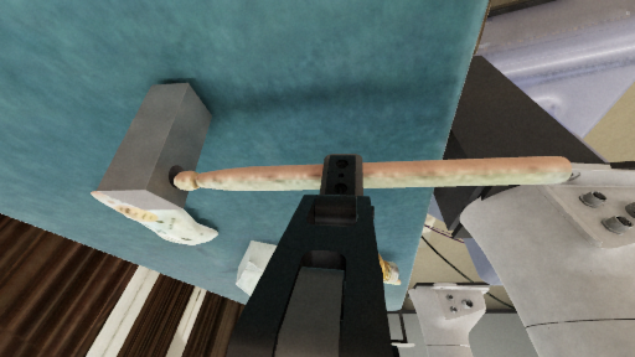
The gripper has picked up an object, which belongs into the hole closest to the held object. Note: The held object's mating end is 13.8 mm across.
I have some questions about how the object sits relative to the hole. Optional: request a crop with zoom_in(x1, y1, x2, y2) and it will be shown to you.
zoom_in(130, 100, 260, 230)
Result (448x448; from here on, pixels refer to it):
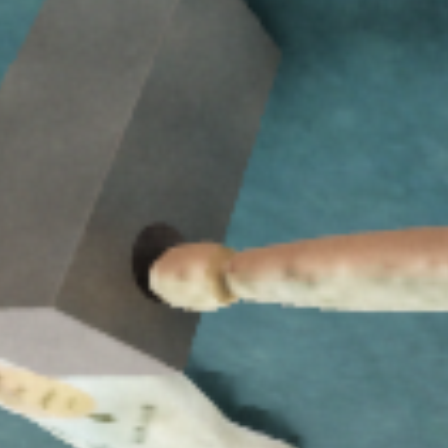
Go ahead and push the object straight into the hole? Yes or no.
No. Tilt the object's tail end 4 deg away from the camera, pivoting on its leading end. Move the object 3 mm up in the image and 5 mm away from the camera. Then slide it straight in.
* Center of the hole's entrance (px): (162, 262)
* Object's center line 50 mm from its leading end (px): (387, 270)
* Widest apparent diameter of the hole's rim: 81 px
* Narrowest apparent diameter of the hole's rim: 58 px
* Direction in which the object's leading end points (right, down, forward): [-0.99, 0.03, 0.14]
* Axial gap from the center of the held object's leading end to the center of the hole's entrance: 2 mm
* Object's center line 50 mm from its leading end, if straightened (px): (394, 271)
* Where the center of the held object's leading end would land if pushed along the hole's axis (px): (145, 277)
